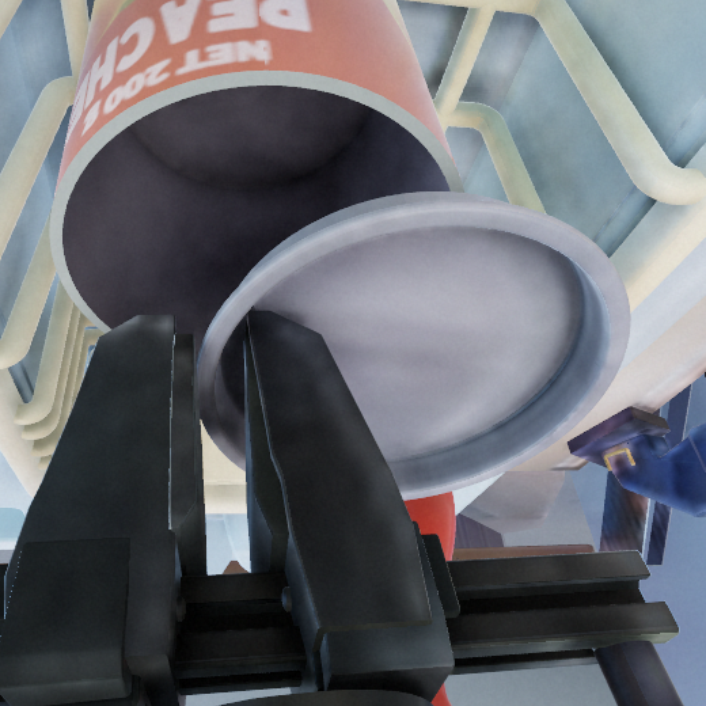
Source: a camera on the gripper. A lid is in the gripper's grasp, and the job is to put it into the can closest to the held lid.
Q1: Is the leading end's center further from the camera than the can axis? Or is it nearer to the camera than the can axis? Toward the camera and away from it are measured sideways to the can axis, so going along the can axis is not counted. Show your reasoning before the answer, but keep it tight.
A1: Leading end at [395, 354], can at [261, 267]
Gap along the axis ≈ 10.8 mm
Pushed straight in, it lands at [384, 303]
Its miss has a component of 56.3 px further from the camera
Scale that way ≈ 3.99 px/mm
Offset = 56.3 / 3.99 = 14.1 mm
Answer: further

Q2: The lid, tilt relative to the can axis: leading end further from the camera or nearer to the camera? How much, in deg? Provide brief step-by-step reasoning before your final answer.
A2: Leading end at [395, 354]
10 mm back along its center line: [407, 400]
If it were straight, that would be at [406, 406]
The difference has a component of 5.4 px nearer to the camera
At about 3.15 px/mm, that's 5.4 / 3.15 = 1.7 mm
Its rear end leans asin(1.7 / 10) = 10° that way, so its leading end points further from the camera
Answer: further, 10 degrees
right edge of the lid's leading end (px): [581, 324]
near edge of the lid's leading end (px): [388, 195]
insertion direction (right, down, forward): [-0.07, -0.86, 0.51]
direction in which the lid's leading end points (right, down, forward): [-0.05, -0.76, 0.65]
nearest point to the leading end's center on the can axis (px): [265, 321]
